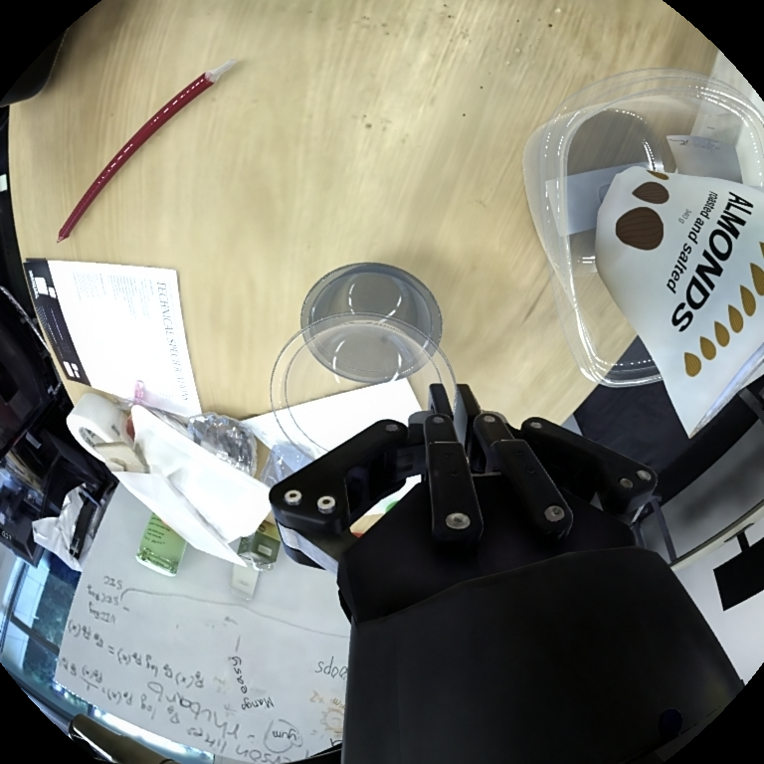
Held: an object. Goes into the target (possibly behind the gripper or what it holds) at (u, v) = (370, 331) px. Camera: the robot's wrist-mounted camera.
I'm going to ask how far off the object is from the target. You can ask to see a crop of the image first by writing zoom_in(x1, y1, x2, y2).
zoom_in(250, 200, 500, 450)
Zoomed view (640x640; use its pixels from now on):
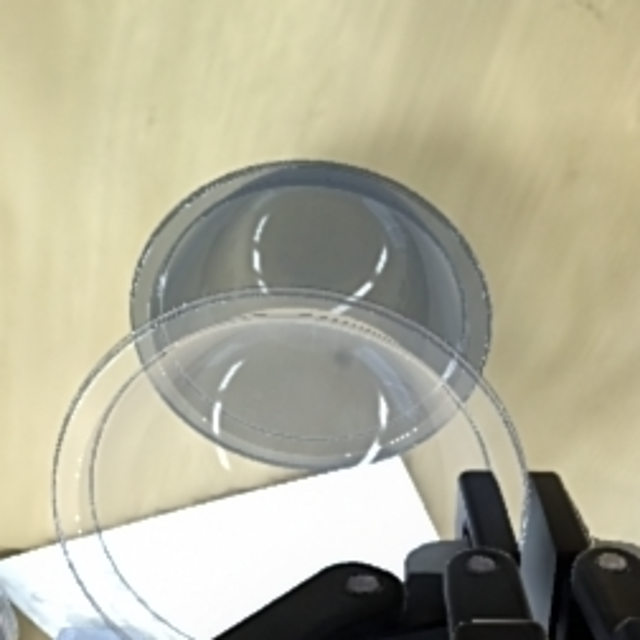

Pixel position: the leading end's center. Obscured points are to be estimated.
(302, 417)

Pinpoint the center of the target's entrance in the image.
(307, 336)

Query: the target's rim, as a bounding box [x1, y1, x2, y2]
[149, 187, 468, 456]

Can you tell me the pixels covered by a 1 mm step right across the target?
3.8

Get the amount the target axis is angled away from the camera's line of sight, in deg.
33.8

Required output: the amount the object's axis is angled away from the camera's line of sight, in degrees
24.7

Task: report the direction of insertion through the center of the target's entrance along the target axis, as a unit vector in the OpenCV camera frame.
[0.05, -0.67, 0.74]

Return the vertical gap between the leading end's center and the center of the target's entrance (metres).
0.0194

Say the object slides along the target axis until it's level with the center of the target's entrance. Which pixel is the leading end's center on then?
(308, 372)

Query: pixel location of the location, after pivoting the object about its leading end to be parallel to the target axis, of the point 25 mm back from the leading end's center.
(293, 485)

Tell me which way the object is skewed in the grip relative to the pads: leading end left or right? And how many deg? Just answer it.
0.1° right

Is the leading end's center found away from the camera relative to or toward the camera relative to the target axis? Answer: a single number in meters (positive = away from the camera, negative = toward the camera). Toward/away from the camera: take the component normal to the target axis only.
0.0117

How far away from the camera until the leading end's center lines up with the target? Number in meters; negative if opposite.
-0.0117

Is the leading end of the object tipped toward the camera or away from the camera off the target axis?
away

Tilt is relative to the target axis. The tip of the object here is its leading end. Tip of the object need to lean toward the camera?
Yes

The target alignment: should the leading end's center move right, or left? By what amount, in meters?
0.0017 m left

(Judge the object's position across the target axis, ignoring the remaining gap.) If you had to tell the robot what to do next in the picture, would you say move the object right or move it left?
I'd say move it left.
